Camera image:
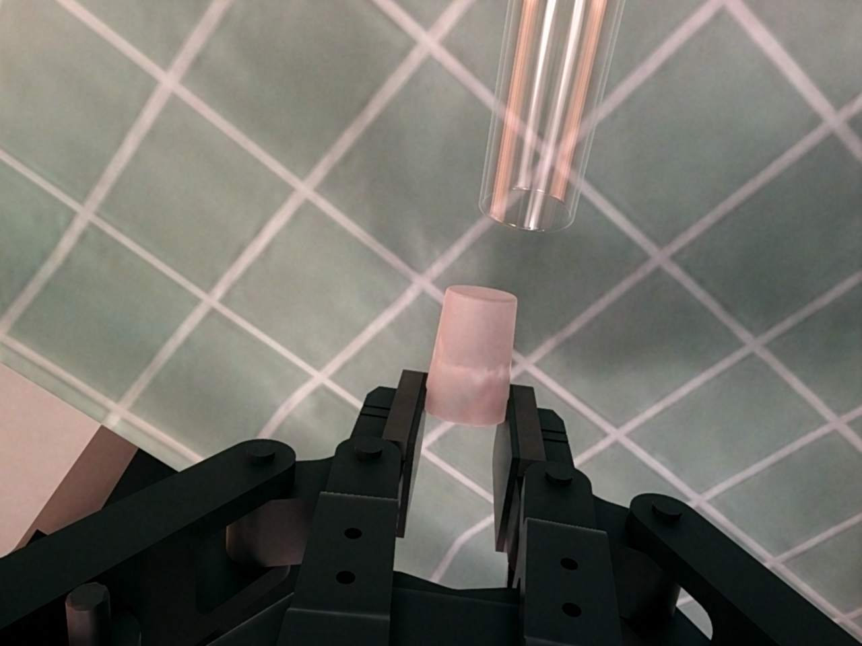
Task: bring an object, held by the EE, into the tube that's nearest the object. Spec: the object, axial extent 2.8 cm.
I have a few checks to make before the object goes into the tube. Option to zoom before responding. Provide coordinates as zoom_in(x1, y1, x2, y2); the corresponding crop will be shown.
zoom_in(320, 150, 640, 470)
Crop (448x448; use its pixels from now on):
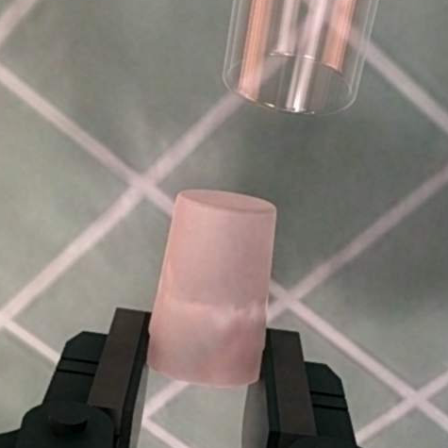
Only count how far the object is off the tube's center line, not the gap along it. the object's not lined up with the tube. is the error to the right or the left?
to the left
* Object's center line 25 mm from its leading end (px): [204, 348]
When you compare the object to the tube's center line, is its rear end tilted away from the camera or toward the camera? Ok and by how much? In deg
Toward, 23°
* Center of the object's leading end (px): [227, 198]
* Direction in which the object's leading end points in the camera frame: [0.13, -0.97, -0.21]
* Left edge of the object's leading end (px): [177, 191]
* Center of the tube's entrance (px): [288, 84]
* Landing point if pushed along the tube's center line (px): [245, 85]
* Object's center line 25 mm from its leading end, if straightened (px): [207, 319]
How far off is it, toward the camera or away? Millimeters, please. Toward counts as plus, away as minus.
+2.5 mm
